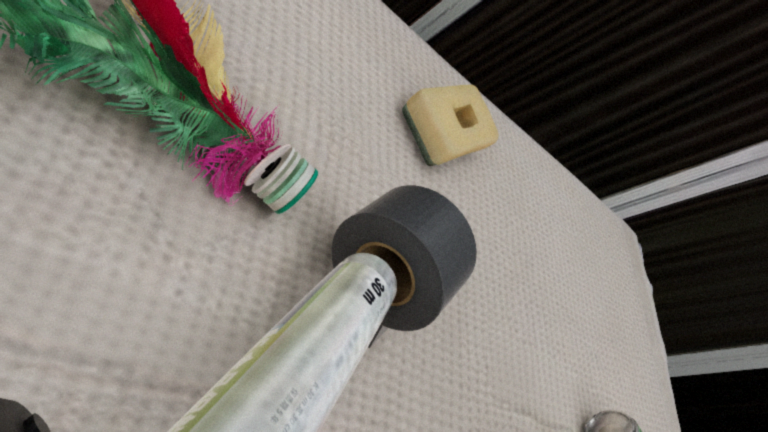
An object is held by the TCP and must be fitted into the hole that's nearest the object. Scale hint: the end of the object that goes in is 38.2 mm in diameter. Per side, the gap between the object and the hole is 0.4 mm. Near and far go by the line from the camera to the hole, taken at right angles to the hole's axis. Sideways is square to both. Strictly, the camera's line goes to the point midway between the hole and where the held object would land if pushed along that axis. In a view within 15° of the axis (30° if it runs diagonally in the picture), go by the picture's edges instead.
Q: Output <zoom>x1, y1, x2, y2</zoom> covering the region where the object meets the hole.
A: <zoom>80, 42, 470, 432</zoom>
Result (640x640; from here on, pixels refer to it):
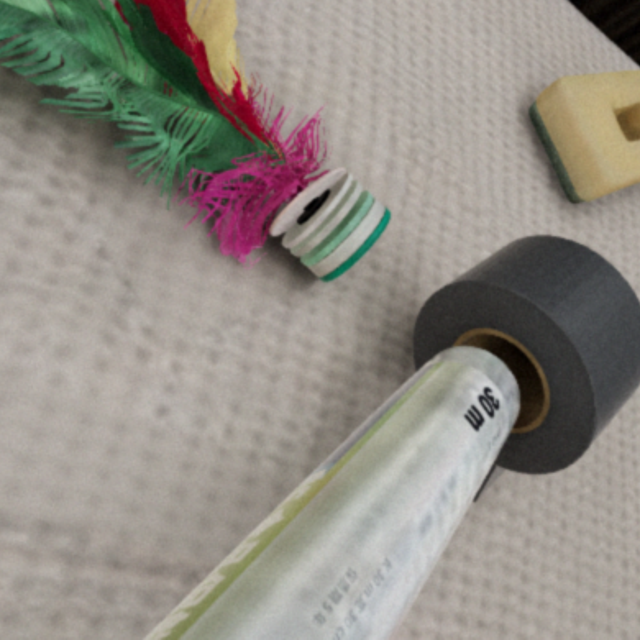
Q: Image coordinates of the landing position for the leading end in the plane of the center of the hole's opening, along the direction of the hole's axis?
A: [493, 374]
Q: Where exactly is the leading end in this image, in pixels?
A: [470, 394]
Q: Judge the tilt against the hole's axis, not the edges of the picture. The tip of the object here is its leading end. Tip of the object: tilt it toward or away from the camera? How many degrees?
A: Toward, 19°
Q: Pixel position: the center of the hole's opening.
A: [497, 381]
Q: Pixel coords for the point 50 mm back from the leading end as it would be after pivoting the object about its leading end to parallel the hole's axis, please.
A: [378, 475]
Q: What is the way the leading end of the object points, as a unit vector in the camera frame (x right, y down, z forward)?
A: [0.26, -0.26, 0.93]
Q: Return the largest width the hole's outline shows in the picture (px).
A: 107 px
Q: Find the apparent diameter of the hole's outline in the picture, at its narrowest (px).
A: 74 px
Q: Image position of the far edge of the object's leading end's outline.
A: [437, 425]
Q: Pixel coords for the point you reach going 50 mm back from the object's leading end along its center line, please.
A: [419, 459]
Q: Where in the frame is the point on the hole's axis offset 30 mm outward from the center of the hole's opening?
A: [450, 424]
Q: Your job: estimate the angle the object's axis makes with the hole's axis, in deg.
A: 20°
